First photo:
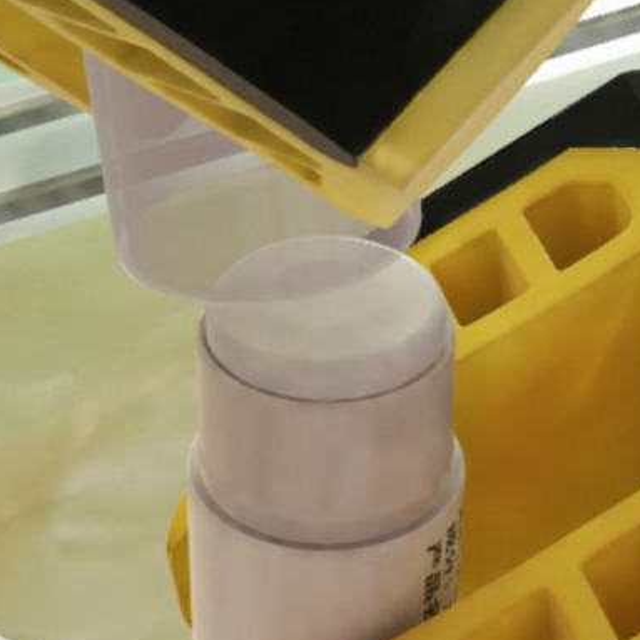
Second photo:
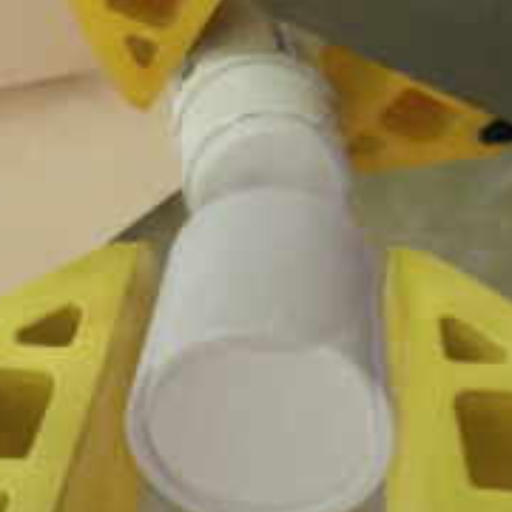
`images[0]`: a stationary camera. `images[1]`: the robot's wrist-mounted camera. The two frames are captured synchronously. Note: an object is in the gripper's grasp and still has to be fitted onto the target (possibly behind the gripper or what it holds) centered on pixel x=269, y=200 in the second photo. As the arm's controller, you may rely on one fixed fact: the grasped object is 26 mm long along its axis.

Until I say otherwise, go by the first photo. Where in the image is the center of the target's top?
(324, 291)

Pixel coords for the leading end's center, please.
(268, 233)

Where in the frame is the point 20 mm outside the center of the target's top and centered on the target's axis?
(322, 85)

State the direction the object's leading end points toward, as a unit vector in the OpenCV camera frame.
[0.11, 0.82, 0.56]

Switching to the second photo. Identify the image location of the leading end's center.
(271, 276)

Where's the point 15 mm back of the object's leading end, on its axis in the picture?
(265, 359)

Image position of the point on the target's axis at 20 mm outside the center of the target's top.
(285, 296)

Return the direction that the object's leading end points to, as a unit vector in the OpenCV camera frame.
[0.09, -0.42, 0.90]

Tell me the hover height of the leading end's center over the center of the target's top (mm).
8.3 mm

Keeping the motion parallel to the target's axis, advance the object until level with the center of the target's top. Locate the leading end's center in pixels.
(266, 238)

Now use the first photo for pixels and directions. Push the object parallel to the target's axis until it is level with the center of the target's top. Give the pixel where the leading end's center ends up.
(270, 316)

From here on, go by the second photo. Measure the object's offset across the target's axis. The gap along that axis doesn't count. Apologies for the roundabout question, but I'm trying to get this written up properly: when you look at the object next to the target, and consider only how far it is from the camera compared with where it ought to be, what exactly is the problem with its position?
It's too far from the camera

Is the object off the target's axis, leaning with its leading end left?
no

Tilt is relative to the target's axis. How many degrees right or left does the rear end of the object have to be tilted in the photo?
8° right.

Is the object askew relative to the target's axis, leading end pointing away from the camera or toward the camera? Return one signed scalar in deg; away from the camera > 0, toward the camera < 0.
1

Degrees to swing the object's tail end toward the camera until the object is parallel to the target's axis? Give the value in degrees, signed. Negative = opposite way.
-1

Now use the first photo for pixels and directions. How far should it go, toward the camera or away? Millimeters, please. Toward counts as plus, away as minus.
-3.5 mm

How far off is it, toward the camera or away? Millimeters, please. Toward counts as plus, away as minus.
+3.5 mm
